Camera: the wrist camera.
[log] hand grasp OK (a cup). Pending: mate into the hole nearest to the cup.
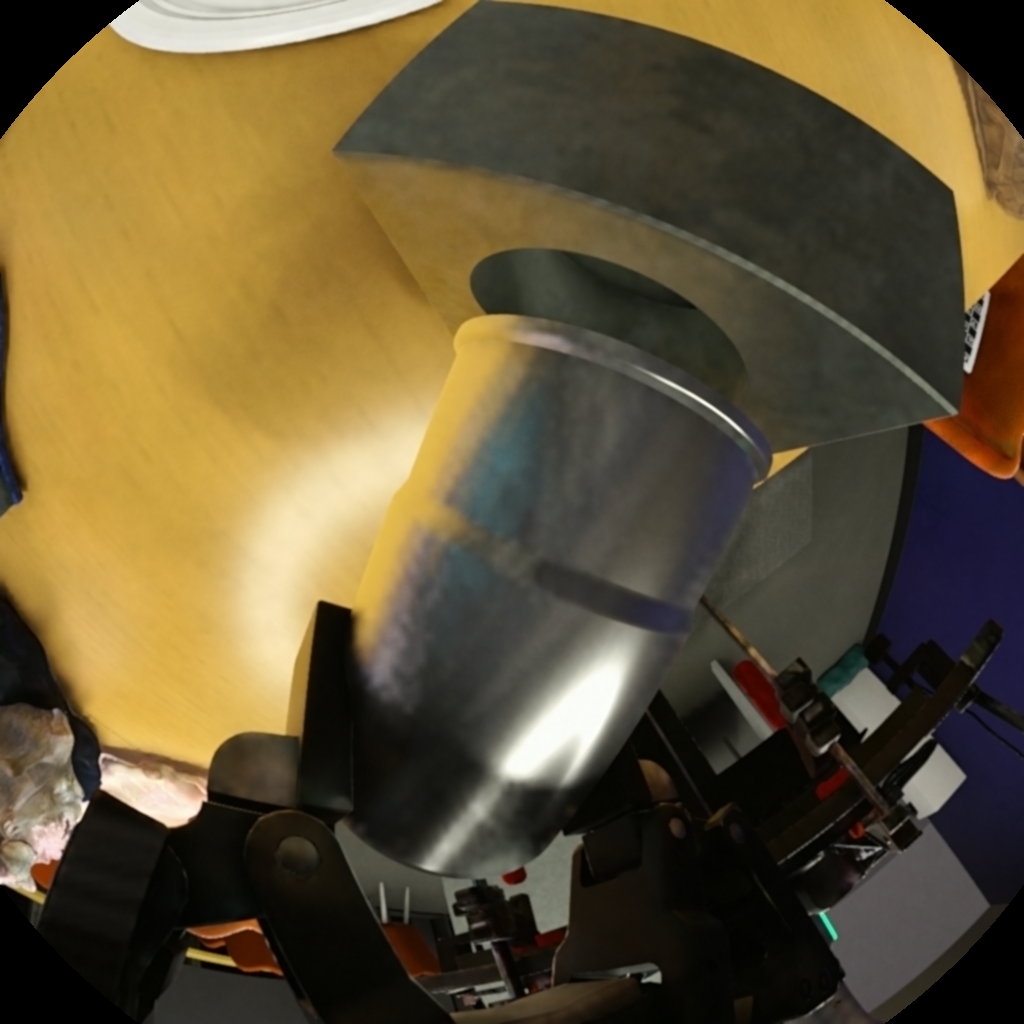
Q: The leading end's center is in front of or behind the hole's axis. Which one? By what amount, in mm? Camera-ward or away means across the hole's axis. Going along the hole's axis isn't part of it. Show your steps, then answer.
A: Leading end at [612, 405], hole at [604, 340]
Gap along the axis ≈ 14.9 mm
Pushed straight in, it lands at [641, 333]
Its miss has a component of 20.8 px toward the viewer
Scale that way ≈ 2.02 px/mm
Offset = 20.8 / 2.02 = 10.3 mm
Answer: in front, 10.3 mm
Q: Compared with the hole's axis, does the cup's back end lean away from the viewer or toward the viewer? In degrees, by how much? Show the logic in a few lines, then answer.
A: If it were straight, the cup would be seen about 75° from end-on
It's seen about 76° from end-on
Its back end leans 76 - 75 = 1° away from the viewer, so its leading end points toward the viewer
Answer: away, 1°
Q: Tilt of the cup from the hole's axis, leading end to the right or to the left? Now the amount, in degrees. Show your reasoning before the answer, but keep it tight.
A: Leading end at [612, 405]
50 mm back along its center line: [495, 661]
If it were straight, that would be at [498, 664]
The difference has a component of 3.6 px to the left
At about 5.53 px/mm, that's 3.6 / 5.53 = 0.7 mm
Its back end leans asin(0.7 / 50) = 1° that way, so its leading end points to the right
Answer: right, 1°
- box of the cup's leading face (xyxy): [459, 314, 773, 475]
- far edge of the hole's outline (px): [591, 379]
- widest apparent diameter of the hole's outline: 297 px
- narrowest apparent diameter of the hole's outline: 117 px
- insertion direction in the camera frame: [0.40, -0.92, -0.06]
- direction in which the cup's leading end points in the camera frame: [0.41, -0.91, -0.07]
